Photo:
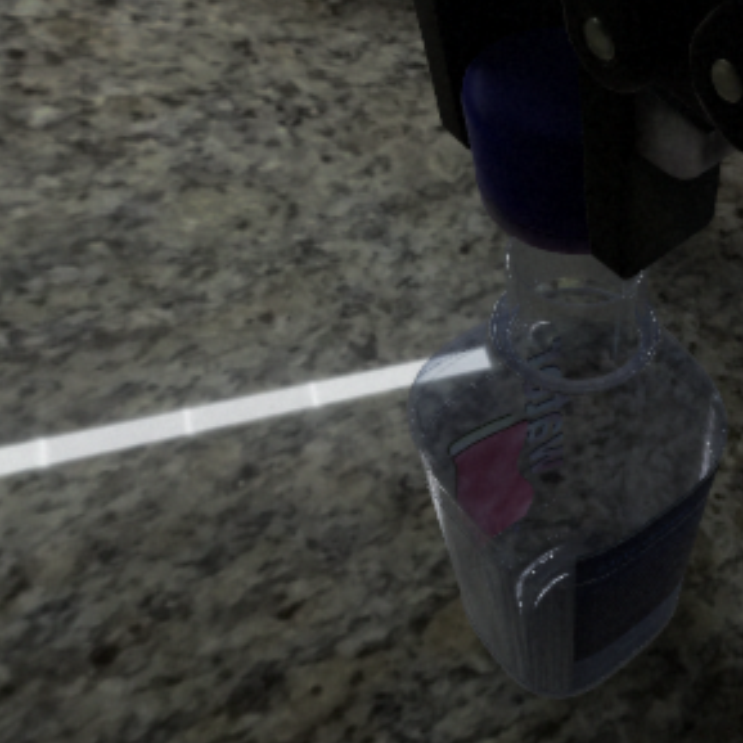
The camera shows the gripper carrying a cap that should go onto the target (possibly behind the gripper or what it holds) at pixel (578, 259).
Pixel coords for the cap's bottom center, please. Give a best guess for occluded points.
[577, 186]
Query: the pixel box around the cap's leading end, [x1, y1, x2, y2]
[479, 125, 668, 256]
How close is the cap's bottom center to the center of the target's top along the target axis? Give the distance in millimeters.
13.3 mm
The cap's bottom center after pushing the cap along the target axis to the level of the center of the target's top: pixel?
[577, 242]
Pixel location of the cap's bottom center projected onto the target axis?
[578, 203]
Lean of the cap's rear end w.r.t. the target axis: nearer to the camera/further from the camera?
nearer
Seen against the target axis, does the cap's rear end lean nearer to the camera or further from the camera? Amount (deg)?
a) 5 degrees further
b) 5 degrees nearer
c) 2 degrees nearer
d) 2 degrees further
b
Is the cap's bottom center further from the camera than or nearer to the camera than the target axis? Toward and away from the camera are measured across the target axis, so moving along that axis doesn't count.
further
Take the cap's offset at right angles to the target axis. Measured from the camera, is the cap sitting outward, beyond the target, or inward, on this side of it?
Outward
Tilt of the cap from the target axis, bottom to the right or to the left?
right
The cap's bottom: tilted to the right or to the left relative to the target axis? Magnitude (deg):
right, 3 degrees
